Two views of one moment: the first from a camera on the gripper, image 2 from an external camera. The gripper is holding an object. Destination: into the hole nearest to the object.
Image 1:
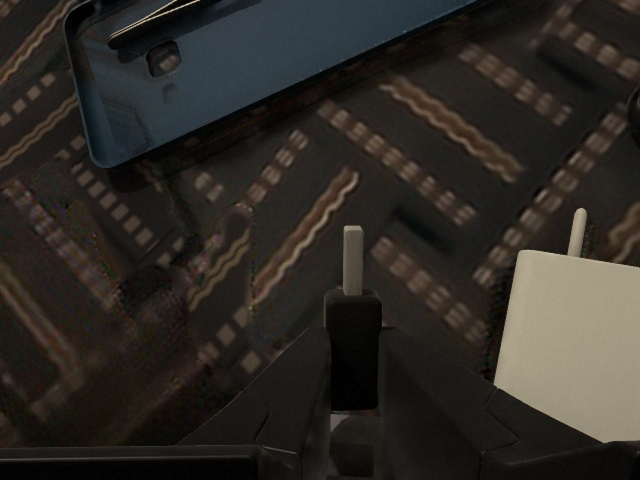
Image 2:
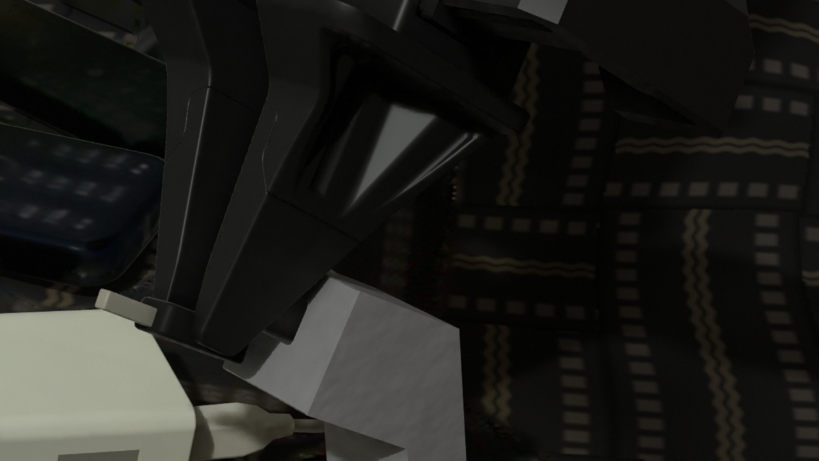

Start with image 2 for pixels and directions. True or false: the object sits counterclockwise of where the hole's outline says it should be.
True.

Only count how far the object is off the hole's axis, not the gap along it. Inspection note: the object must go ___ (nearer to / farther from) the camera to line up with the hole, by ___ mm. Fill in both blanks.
Nearer to, 3.0 mm

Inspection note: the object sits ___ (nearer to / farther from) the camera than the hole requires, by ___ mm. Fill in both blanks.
Farther from, 3.0 mm

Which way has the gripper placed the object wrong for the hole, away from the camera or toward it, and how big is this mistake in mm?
Away from the camera, 3.0 mm.

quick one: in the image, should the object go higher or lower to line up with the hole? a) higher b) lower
a

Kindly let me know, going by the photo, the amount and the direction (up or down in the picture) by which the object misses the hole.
Down, 9.6 mm

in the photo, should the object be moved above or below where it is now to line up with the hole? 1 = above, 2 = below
1

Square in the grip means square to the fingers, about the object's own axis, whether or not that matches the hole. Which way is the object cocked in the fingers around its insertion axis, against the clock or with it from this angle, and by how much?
Against the clock, 2°

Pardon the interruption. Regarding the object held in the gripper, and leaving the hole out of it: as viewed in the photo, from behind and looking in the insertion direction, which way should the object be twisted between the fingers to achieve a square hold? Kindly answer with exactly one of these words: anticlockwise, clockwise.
clockwise
